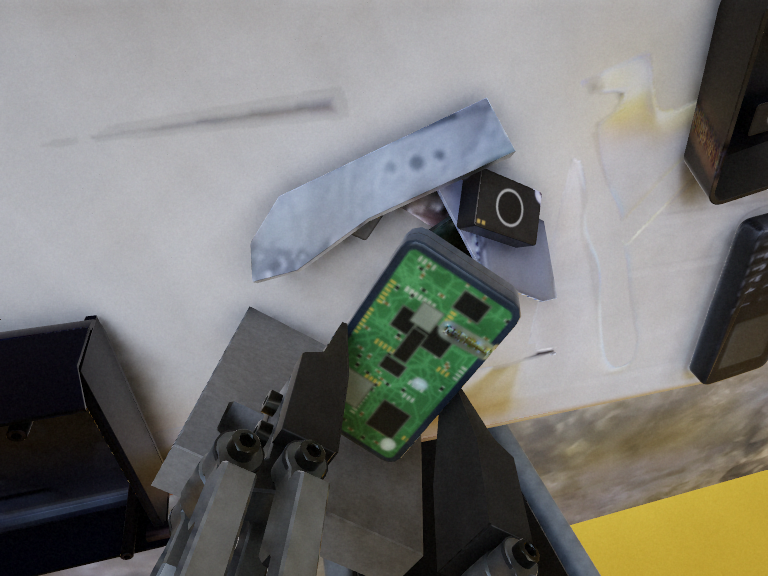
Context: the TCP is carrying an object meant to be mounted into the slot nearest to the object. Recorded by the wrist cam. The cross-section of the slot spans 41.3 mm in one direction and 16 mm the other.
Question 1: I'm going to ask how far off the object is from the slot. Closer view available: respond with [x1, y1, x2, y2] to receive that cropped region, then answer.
[140, 126, 590, 576]
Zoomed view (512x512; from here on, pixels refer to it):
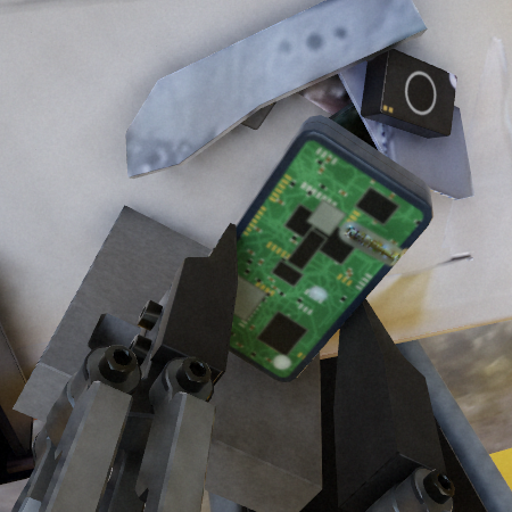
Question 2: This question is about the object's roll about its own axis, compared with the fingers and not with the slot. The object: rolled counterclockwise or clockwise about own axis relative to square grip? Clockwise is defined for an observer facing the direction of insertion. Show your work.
Across its leading end, its midline runs from (185, 307) to (287, 370)
Square in the fingers, that would run from (183, 313) to (288, 363)
So it's rolled about 10° clockwise
Answer: clockwise
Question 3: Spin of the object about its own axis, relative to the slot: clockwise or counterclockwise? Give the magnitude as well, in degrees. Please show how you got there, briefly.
Across its leading end, its midline runs from (185, 307) to (287, 370)
Matched to the slot, that would run from (183, 313) to (288, 364)
So it's rolled about 9° clockwise
Answer: clockwise, 9°
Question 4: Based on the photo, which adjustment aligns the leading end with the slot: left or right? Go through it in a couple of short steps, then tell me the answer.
Leading end at (236, 339), slot at (155, 356)
Gap along the axis ≈ 19.7 mm
Pushed straight in, it lands at (206, 378)
Its miss has a component of 54.0 px right
Scale that way ≈ 3.19 px/mm
Offset = 54.0 / 3.19 = 16.9 mm
Answer: left
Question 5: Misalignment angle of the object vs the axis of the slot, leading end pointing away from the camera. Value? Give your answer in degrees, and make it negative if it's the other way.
0
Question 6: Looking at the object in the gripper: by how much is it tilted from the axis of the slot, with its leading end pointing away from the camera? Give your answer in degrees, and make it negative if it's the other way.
0
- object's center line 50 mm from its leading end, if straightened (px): (327, 220)
